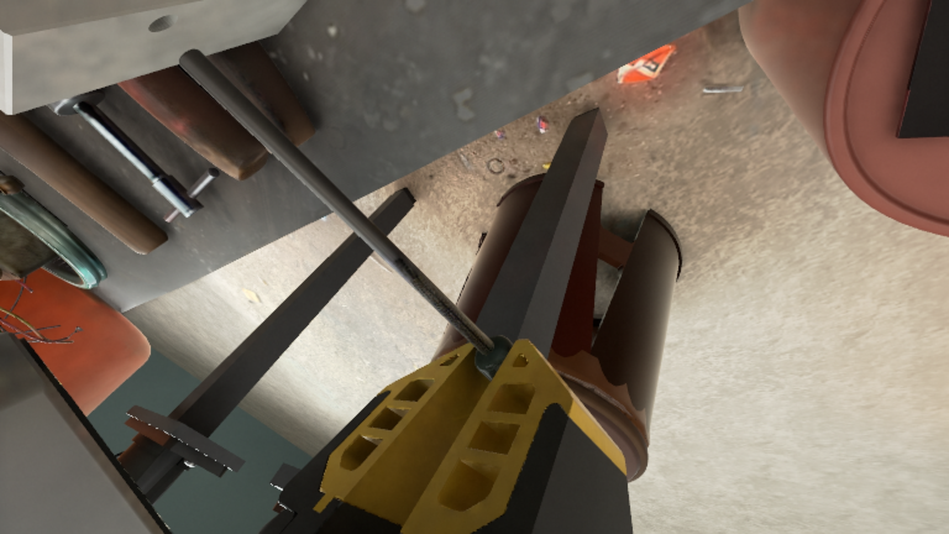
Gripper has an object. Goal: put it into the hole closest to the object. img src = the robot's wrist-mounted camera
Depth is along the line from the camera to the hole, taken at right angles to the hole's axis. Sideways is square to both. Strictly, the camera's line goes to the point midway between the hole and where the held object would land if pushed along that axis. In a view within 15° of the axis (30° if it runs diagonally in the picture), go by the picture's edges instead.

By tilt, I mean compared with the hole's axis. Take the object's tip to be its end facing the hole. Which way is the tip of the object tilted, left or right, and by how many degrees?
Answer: Left, 6.4 degrees
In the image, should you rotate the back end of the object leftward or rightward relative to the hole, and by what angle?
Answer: Leftward, 6.4°
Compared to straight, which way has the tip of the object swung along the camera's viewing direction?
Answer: Away from the camera
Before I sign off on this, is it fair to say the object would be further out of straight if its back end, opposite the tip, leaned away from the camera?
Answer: No
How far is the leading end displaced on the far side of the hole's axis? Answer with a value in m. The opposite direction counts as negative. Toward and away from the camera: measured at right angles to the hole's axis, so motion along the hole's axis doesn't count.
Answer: -0.0040
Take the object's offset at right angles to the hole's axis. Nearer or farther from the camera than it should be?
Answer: nearer
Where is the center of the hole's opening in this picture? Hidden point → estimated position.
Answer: (163, 23)
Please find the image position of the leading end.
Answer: (187, 55)
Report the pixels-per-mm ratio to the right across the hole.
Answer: 5.2
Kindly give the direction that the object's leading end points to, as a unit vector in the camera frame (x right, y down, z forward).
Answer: [-0.59, -0.69, -0.42]
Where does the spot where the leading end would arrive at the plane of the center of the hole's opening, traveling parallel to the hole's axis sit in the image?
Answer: (155, 17)
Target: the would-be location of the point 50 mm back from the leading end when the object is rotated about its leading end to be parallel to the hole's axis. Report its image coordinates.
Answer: (345, 243)
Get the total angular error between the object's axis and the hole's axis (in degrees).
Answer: 8.5°
